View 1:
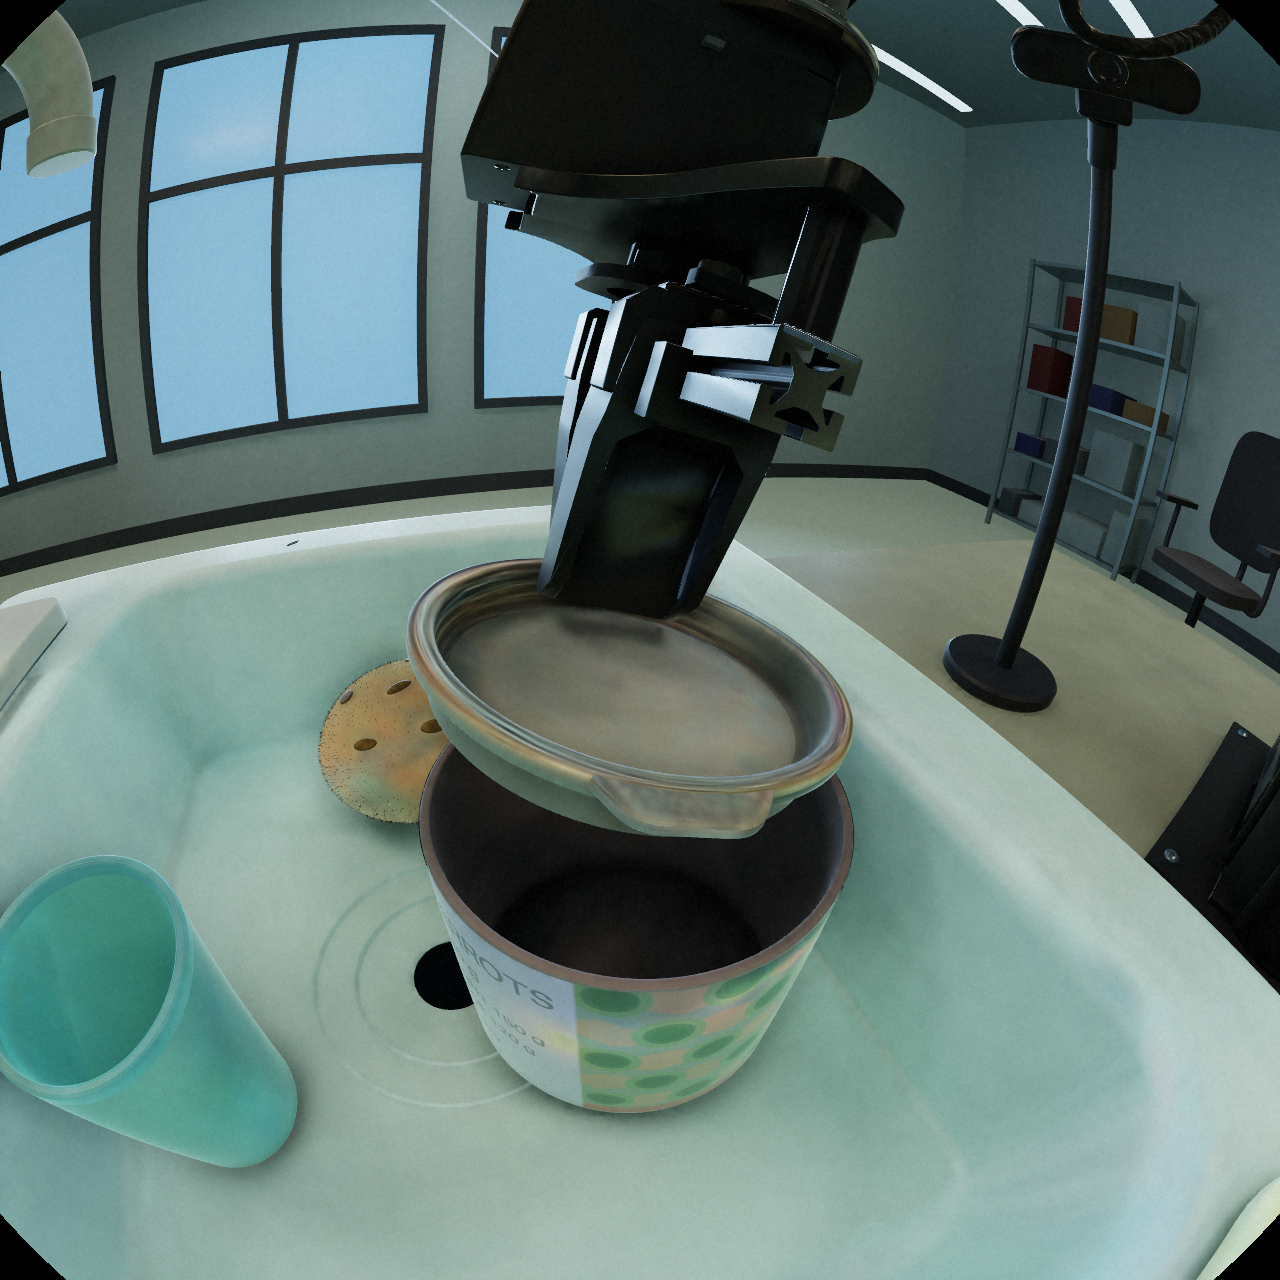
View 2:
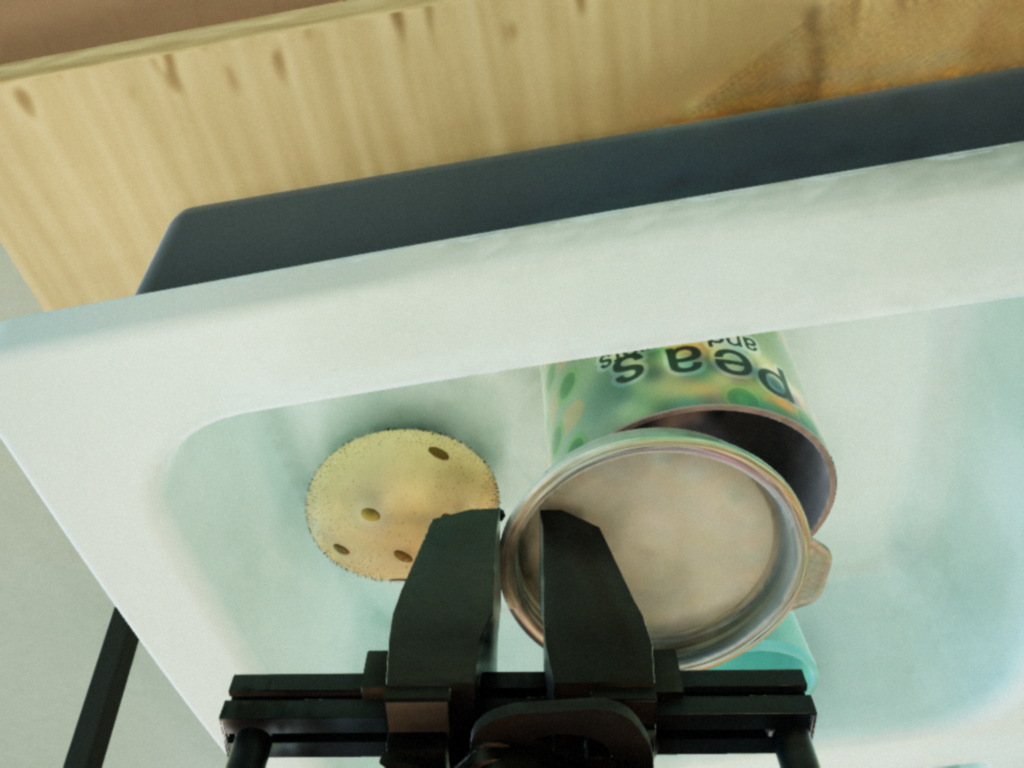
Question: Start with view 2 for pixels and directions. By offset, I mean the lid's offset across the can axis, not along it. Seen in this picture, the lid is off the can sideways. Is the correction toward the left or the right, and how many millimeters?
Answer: Toward the right, 11.2 mm
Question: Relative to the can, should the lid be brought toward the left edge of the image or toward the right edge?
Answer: It should be brought toward the right edge.
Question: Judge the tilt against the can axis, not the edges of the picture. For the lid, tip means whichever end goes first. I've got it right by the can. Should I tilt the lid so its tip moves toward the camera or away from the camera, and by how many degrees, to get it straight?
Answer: Tip toward the camera, 12.1°
